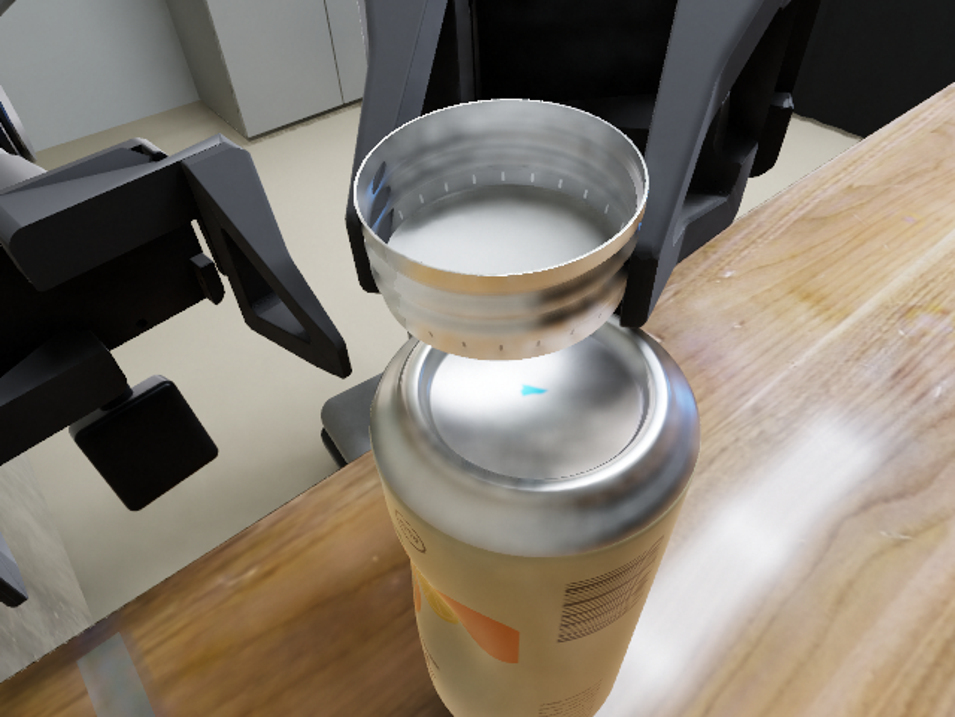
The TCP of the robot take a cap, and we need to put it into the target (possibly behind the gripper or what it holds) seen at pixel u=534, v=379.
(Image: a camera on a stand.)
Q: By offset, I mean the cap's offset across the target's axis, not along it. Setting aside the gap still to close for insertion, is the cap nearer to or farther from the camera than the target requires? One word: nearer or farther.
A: nearer

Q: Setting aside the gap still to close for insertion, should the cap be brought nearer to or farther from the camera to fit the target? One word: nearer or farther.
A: farther

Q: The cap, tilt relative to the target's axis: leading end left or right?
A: right

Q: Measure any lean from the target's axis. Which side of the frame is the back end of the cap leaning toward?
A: Left

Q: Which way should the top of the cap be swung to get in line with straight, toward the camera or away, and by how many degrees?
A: Away from the camera, 4°

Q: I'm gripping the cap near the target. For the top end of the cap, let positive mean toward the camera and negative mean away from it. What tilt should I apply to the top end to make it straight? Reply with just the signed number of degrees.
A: -4
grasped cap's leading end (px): (503, 270)
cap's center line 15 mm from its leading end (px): (499, 187)
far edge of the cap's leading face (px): (506, 195)
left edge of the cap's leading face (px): (382, 270)
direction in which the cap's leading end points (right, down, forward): [0.06, 0.63, 0.77]
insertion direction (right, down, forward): [0.03, 0.69, 0.72]
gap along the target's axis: 31.4 mm
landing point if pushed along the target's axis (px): (503, 402)
